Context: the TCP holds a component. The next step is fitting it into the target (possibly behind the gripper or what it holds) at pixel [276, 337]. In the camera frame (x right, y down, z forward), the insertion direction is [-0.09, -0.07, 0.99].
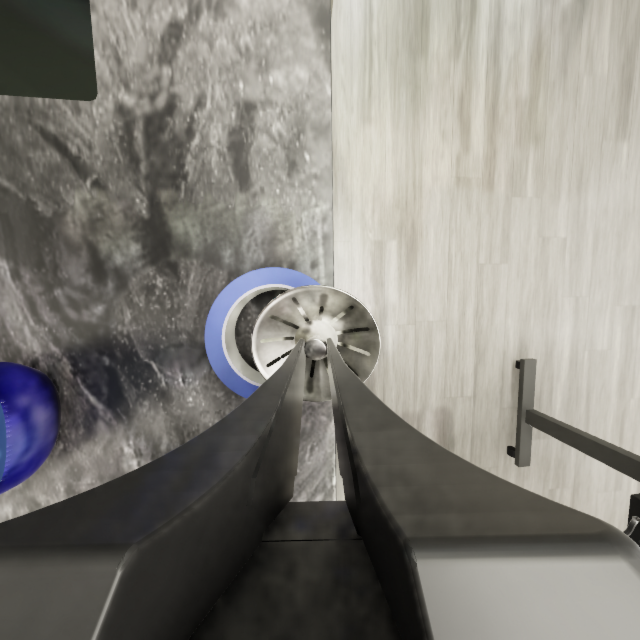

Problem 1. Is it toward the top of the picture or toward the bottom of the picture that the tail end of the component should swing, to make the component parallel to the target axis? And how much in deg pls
up, 16 deg
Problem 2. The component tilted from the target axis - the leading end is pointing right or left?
right
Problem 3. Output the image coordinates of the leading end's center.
(316, 338)
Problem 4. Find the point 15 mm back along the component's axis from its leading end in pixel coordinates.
(315, 348)
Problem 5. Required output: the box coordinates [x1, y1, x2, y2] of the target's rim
[224, 287, 325, 386]
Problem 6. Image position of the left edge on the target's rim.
(224, 338)
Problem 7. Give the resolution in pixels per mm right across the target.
1.3
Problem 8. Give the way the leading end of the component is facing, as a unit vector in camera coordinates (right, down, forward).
[0.00, -0.35, 0.94]
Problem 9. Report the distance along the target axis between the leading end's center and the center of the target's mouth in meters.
Hard to tell from nearly end-on: roughly 0.0040 to 0.0200 m. A side view would help.
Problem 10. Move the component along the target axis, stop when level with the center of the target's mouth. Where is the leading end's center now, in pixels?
(314, 335)
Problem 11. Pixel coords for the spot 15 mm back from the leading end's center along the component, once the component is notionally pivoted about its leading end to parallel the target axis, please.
(317, 342)
